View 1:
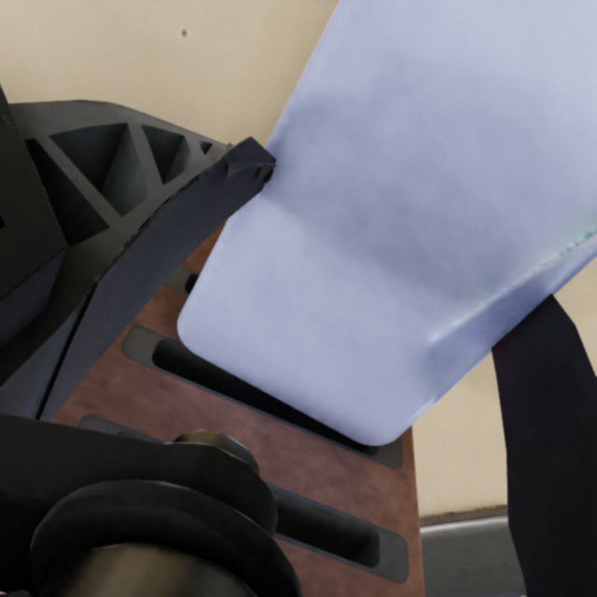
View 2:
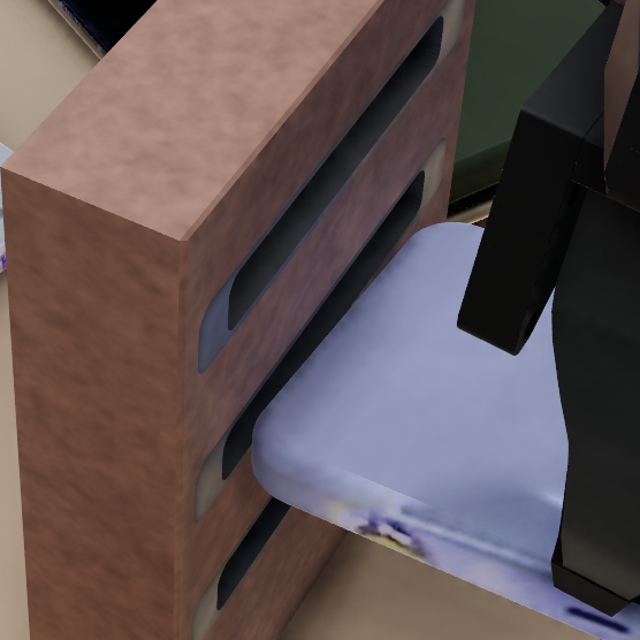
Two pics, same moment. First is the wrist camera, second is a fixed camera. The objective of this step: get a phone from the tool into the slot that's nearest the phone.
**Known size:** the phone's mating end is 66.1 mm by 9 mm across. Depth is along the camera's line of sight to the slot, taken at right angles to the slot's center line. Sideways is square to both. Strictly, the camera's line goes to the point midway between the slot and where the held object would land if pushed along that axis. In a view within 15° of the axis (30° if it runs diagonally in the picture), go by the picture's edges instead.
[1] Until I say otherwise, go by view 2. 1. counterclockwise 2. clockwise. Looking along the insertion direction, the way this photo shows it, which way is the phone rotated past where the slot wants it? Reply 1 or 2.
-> 2
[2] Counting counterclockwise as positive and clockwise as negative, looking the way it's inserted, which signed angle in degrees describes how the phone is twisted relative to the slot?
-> -6°
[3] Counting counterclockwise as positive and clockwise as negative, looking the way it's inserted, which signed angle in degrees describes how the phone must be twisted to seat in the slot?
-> 6°
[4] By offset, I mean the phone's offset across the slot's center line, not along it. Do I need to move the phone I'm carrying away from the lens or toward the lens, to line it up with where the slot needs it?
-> I need to move it toward the lens.
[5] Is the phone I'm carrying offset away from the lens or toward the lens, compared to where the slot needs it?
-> It's offset away from the lens.
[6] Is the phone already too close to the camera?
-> No
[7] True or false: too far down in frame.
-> True
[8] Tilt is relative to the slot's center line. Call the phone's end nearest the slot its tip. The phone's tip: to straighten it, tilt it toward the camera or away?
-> Toward, by 3°.
